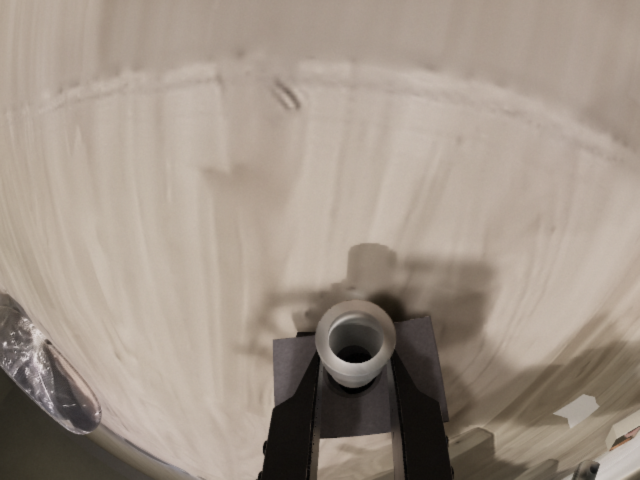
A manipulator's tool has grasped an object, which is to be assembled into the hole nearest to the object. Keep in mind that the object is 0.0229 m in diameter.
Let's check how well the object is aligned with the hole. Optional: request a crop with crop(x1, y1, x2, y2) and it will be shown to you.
crop(290, 280, 430, 420)
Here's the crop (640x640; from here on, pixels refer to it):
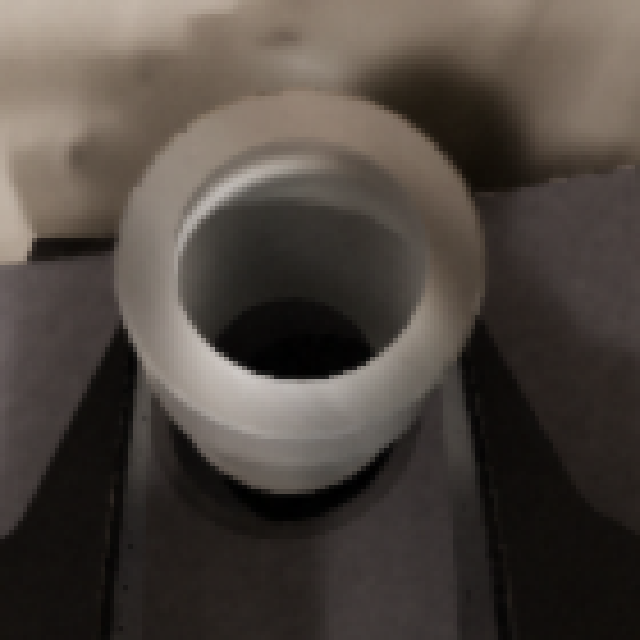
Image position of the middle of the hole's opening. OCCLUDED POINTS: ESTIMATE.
(283, 405)
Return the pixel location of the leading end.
(291, 381)
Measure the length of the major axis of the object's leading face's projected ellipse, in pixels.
229
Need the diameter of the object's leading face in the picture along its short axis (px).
217
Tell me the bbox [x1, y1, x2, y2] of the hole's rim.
[166, 291, 403, 521]
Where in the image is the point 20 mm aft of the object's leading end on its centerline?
(294, 333)
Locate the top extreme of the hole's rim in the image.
(280, 291)
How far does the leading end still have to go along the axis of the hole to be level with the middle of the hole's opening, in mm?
Hard to tell from nearly end-on: roughly 13 to 28 mm. A look from the side would settle it.
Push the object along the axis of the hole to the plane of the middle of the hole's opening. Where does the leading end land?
(311, 402)
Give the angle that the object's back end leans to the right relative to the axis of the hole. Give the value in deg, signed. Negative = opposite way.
9
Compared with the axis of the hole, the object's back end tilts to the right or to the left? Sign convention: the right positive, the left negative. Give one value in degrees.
9
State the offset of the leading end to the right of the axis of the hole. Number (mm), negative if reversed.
3
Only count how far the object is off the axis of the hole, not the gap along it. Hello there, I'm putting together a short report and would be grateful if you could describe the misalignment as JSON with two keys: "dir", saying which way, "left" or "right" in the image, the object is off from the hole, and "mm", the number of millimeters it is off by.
{"dir": "right", "mm": 3}
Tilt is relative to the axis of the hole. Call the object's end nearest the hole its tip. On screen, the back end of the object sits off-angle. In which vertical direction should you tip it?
Down
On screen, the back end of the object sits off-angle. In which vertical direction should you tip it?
Down
